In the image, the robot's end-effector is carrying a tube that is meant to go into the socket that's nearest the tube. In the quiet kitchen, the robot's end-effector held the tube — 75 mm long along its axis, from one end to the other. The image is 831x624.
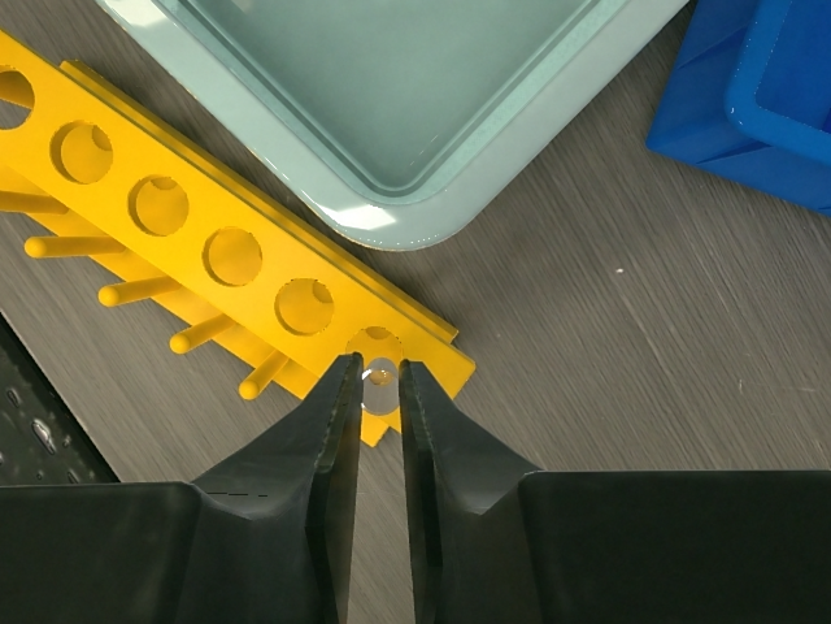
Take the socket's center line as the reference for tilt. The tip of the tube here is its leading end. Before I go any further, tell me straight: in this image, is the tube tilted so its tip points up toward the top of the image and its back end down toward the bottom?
No

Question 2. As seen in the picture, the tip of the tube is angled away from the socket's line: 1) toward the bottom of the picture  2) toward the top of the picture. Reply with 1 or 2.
1

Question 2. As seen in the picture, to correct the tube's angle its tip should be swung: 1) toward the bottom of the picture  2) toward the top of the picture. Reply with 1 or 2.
2

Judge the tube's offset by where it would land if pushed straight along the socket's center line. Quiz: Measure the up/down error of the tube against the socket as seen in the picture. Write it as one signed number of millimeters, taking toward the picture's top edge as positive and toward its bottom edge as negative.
-5.6 mm

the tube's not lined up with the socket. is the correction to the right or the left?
to the left

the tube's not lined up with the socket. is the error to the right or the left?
to the right
